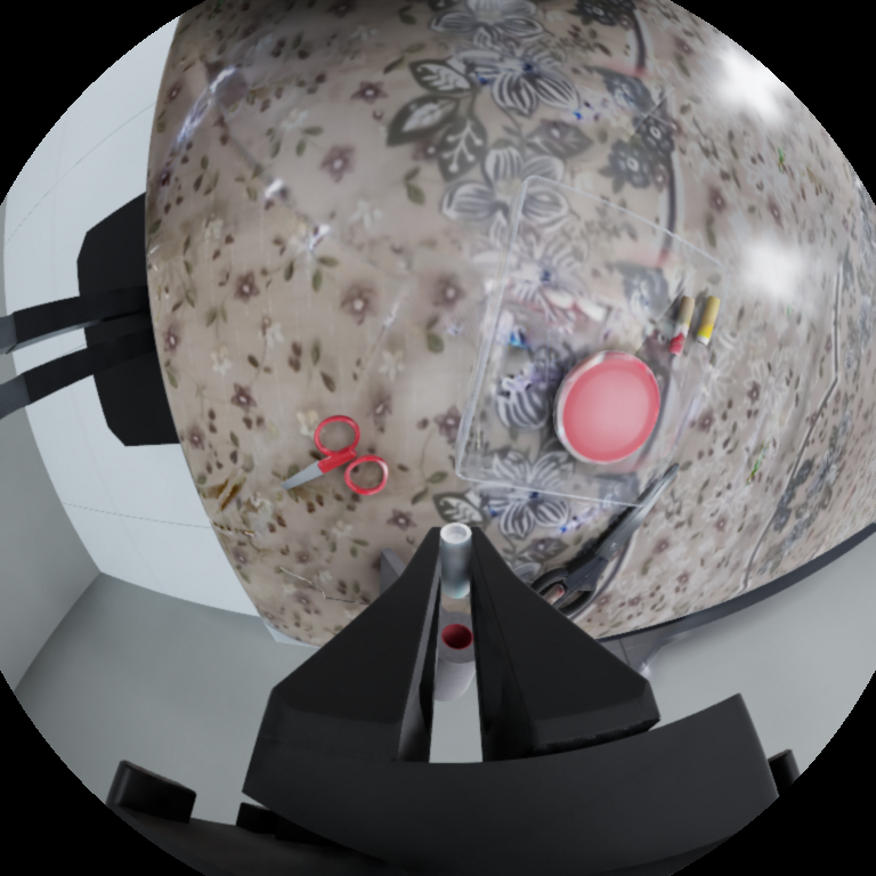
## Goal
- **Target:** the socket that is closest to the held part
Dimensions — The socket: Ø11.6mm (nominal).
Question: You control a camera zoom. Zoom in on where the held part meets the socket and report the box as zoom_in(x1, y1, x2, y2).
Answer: zoom_in(370, 470, 570, 670)
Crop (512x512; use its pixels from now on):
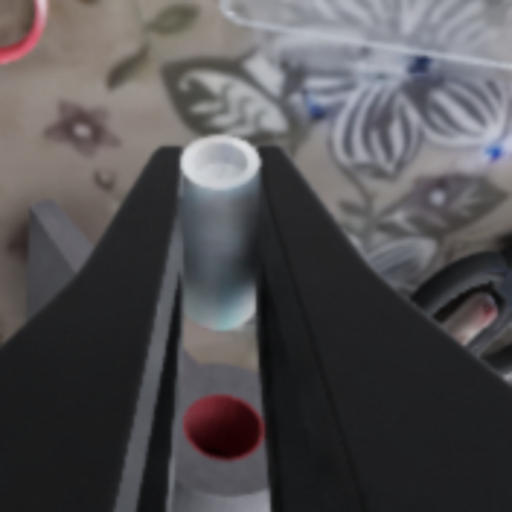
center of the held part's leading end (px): (218, 305)
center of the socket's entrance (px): (223, 427)
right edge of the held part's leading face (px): (257, 312)
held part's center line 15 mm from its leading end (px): (219, 235)
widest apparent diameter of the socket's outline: 75 px
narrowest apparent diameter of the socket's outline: 60 px
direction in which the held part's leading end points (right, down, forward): [0.03, 0.89, 0.46]
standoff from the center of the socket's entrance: 24 mm
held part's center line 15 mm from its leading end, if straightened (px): (238, 231)
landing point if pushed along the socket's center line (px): (193, 398)
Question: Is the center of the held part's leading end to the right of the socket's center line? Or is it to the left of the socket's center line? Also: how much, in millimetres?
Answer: 6 mm left
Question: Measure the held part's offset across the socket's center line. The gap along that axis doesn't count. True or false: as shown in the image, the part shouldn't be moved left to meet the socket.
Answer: True
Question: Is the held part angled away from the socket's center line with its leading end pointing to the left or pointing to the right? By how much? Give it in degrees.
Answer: 8.1° right
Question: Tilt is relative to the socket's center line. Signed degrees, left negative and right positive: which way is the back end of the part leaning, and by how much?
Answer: -8.1°
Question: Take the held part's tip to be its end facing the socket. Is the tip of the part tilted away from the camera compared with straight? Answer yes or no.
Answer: yes
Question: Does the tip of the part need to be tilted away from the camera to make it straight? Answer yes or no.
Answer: no
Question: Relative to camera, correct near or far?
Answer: Near
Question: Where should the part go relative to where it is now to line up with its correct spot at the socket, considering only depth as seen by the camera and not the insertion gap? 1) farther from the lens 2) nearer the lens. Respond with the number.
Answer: 2
